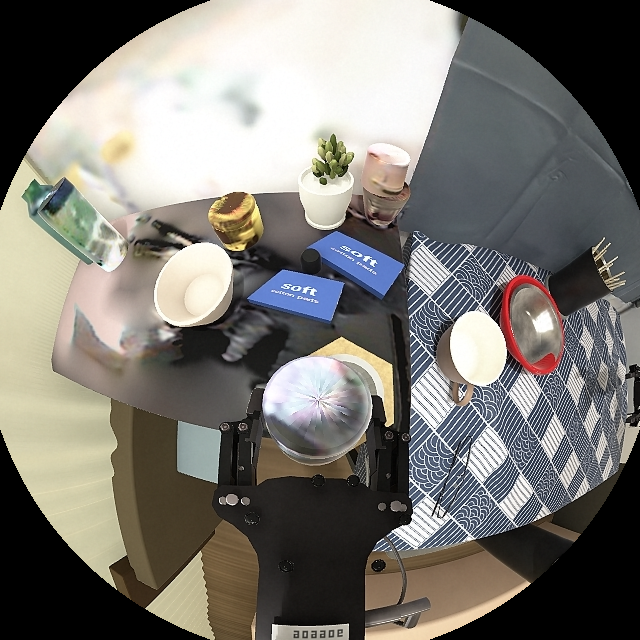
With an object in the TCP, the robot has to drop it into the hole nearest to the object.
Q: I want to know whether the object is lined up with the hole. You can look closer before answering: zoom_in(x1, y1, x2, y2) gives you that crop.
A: zoom_in(210, 290, 450, 530)
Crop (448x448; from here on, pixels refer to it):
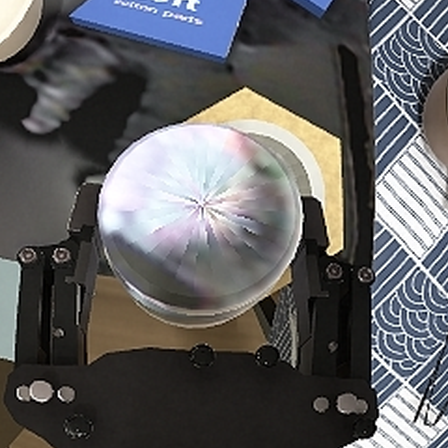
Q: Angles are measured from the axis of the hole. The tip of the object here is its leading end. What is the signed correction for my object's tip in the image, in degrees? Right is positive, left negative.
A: 4.1°
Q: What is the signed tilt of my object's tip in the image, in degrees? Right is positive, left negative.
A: -4.1°
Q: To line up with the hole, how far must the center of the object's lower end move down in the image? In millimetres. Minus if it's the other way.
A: -20.9
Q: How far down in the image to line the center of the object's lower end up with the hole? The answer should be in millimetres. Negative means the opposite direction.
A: -20.9
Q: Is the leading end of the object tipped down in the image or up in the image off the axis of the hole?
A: Down
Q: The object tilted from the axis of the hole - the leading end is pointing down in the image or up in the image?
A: Down
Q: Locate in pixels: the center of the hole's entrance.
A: [247, 197]
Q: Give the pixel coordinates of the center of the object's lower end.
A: [194, 252]
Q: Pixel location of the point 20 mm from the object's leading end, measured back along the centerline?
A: [196, 236]
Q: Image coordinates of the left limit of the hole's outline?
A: [180, 198]
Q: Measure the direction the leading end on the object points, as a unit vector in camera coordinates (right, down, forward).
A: [-0.07, 0.67, 0.74]
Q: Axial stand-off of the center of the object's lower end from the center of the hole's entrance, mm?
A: Can't tell exactly when looking along the axis: roughly 19 to 41 mm. A look from the side would help.
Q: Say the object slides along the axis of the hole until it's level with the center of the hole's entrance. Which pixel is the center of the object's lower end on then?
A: [196, 241]
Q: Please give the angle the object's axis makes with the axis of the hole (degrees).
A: 24.0°
